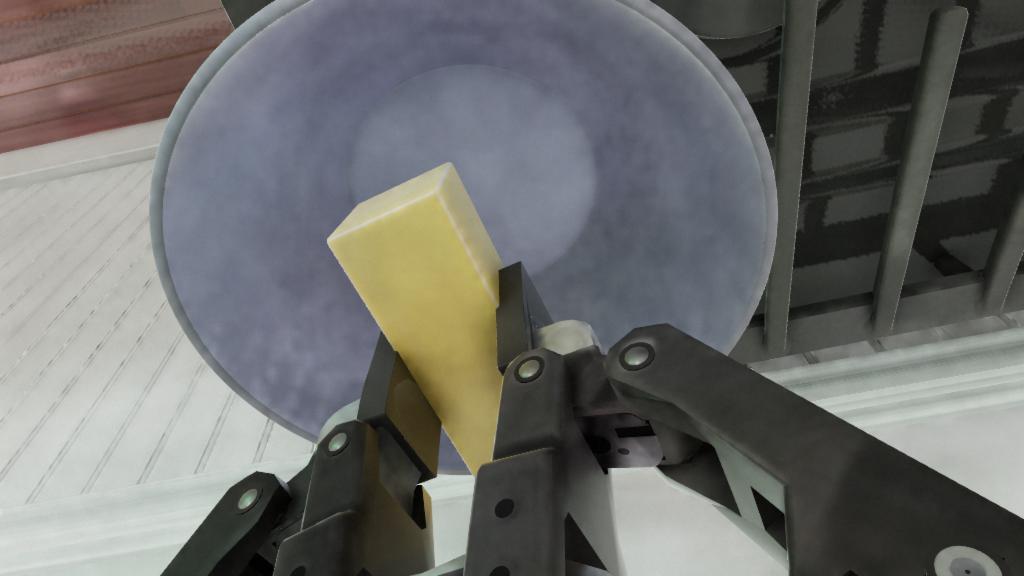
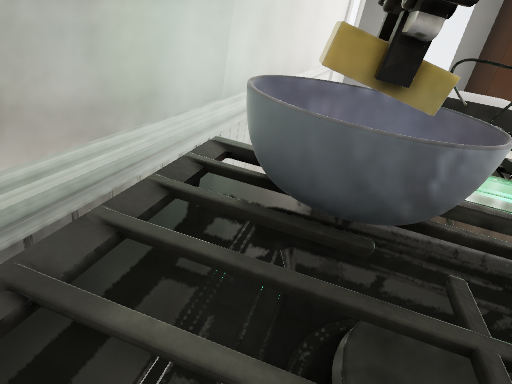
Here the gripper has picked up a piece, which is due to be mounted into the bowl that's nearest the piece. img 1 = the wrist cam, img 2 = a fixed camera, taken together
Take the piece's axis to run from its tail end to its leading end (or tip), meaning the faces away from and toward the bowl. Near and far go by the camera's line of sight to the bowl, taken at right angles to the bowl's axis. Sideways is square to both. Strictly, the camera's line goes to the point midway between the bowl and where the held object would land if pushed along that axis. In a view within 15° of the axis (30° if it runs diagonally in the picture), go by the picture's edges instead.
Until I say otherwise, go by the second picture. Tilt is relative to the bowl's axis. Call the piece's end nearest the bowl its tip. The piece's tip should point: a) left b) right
b

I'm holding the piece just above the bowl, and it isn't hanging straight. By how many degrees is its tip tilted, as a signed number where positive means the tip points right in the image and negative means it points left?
-13°

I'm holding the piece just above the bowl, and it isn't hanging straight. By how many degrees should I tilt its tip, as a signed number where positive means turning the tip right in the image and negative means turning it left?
13°
